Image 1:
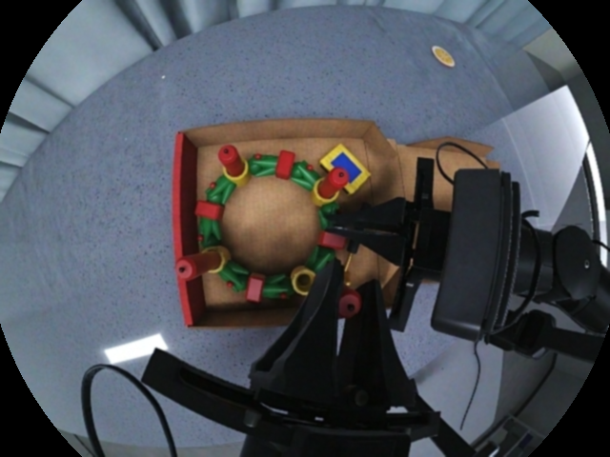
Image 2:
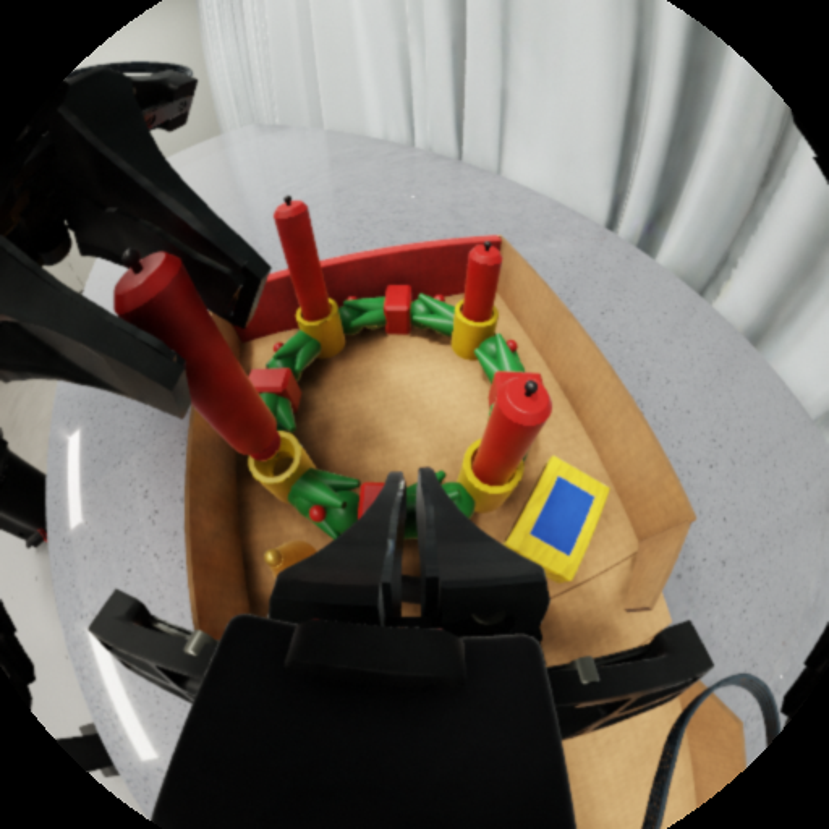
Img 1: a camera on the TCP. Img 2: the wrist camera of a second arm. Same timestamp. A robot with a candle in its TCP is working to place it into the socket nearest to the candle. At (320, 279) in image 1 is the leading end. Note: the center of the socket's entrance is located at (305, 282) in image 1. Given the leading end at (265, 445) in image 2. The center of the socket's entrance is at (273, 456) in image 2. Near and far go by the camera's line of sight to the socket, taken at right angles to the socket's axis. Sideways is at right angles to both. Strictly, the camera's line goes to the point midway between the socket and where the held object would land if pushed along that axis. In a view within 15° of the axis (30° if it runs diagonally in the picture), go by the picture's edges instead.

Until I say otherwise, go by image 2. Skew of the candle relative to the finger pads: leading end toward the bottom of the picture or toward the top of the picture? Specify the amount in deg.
down, 4 degrees
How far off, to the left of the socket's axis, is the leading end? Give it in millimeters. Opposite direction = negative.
0
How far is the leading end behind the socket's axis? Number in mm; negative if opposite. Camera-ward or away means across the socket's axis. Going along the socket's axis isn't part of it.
-11
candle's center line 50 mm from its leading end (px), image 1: (338, 295)
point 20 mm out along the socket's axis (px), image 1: (308, 287)
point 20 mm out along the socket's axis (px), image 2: (254, 432)
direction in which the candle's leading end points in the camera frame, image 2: [0.01, 0.51, 0.86]
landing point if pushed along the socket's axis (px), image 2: (290, 474)
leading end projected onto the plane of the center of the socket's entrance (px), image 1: (315, 274)
